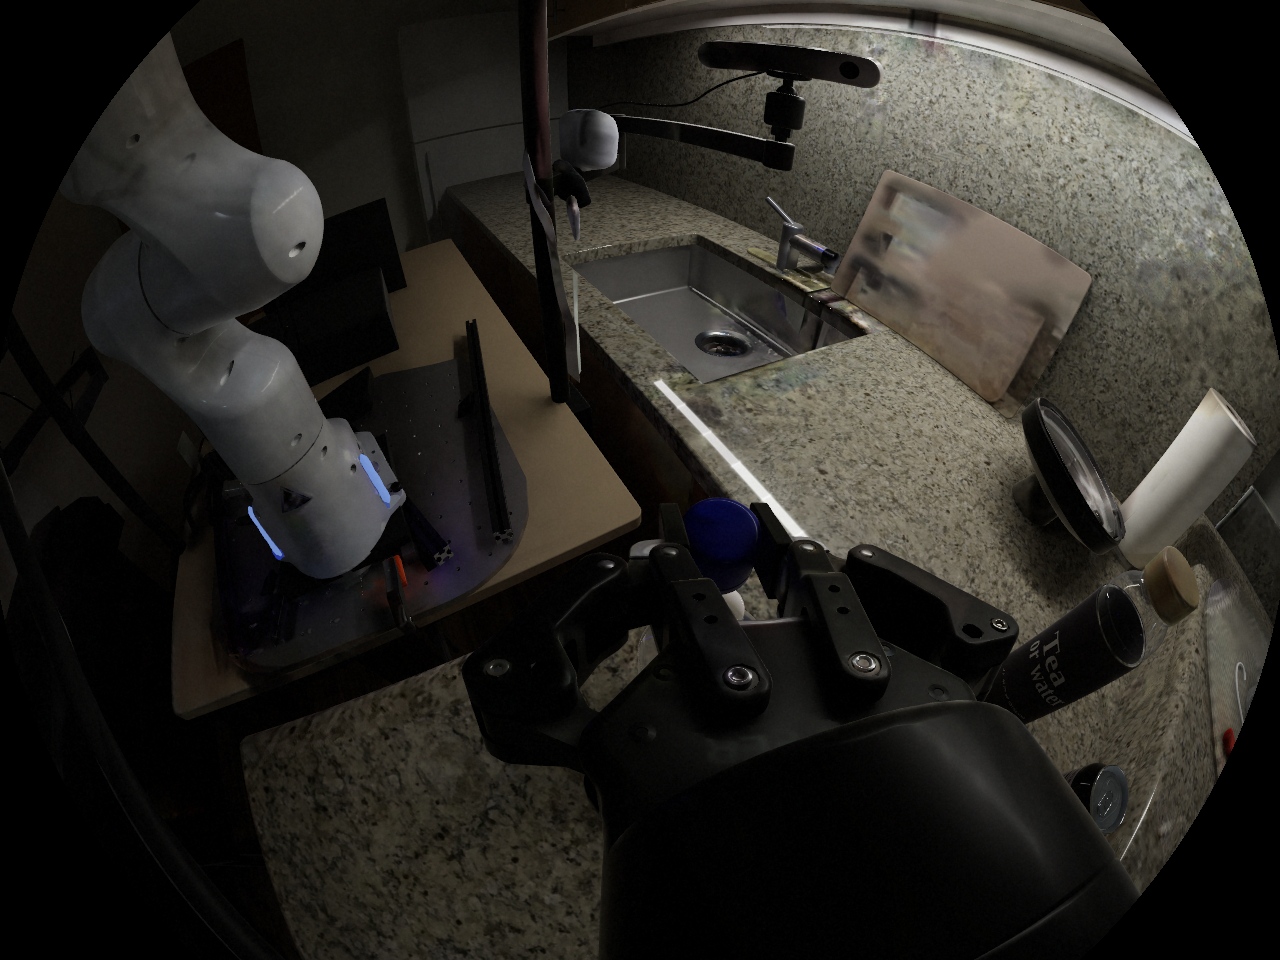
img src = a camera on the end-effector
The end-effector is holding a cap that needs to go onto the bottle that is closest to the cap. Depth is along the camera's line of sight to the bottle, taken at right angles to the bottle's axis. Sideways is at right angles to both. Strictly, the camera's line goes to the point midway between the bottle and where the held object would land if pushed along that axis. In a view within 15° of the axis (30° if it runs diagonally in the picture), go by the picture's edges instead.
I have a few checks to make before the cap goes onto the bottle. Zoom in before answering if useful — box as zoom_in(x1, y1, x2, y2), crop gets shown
zoom_in(620, 490, 790, 660)
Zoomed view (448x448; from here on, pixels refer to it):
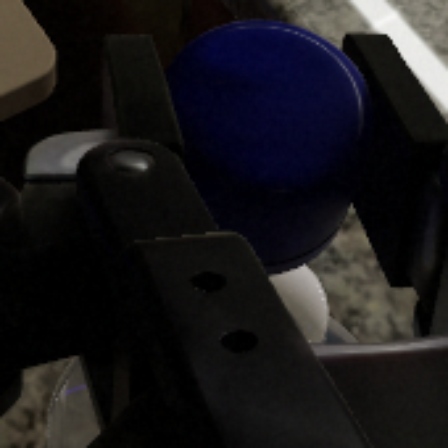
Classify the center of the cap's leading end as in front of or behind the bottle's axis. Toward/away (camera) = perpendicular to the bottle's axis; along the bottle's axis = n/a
Behind
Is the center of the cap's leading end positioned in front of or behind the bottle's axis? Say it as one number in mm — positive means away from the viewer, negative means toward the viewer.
2.2
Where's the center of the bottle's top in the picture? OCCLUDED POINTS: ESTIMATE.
(256, 308)
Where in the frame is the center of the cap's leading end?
(247, 185)
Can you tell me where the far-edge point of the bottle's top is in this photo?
(276, 247)
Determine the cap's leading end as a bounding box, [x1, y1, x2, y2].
[144, 100, 348, 278]
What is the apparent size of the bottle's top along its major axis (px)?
144 px
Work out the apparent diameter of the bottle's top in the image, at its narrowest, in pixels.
128 px
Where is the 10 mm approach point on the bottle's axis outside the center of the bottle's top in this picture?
(266, 283)
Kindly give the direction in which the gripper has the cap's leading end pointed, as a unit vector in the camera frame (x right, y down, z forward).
[0.01, 0.64, 0.77]
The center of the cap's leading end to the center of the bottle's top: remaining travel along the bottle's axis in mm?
33.5 mm
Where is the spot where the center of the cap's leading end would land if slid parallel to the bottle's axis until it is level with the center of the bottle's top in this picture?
(218, 284)
